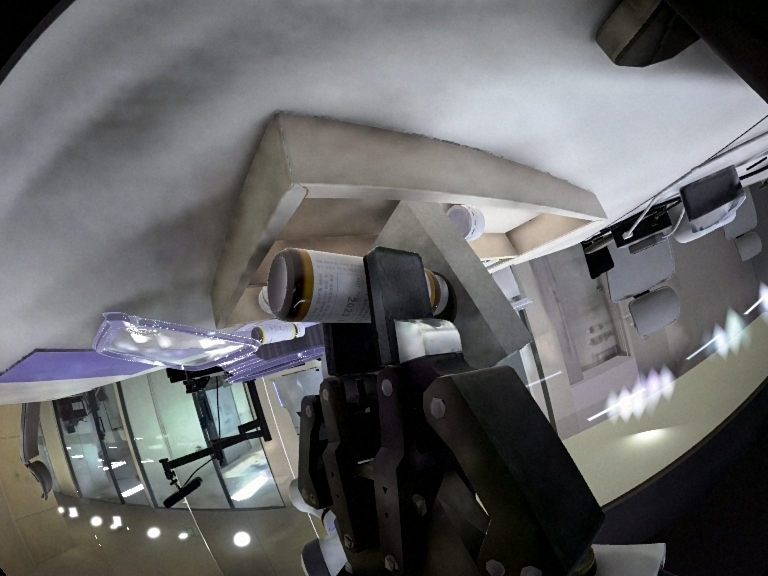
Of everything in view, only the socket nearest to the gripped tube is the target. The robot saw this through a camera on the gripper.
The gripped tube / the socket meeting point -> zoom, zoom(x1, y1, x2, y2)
zoom(200, 130, 500, 430)
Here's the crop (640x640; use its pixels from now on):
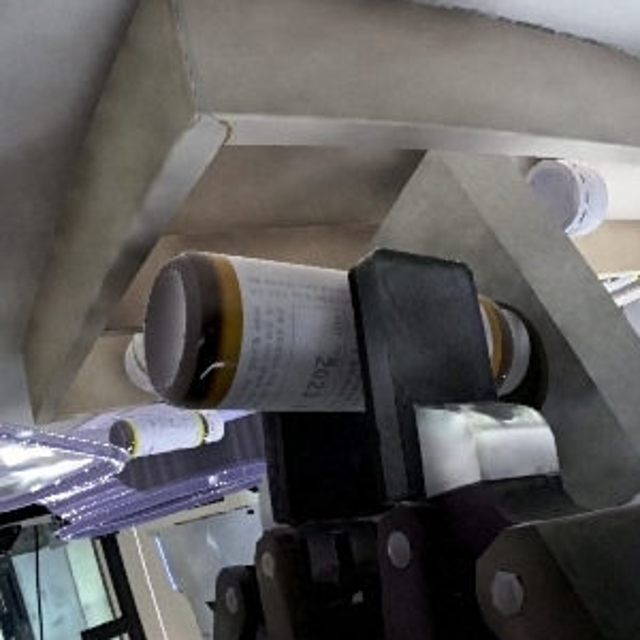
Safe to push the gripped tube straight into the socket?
No. Tilt the gripped tube's tail end 11 degrees toward the bottom of the picture and 2 degrees to the far side, pivoting on its leading end. Shift the gripped tube 0.32 cm toward the bottom of the picture and 0.61 cm to the far side. Then guide it straight in.
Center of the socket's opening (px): (497, 367)
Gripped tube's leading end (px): (497, 351)
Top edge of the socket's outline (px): (484, 311)
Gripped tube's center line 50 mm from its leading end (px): (285, 337)
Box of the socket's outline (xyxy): [457, 310, 541, 422]
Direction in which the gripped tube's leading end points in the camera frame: [0.78, 0.06, 0.62]
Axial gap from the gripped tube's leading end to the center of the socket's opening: 0.54 cm
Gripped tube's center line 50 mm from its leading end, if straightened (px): (286, 395)
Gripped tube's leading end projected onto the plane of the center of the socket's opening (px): (514, 348)
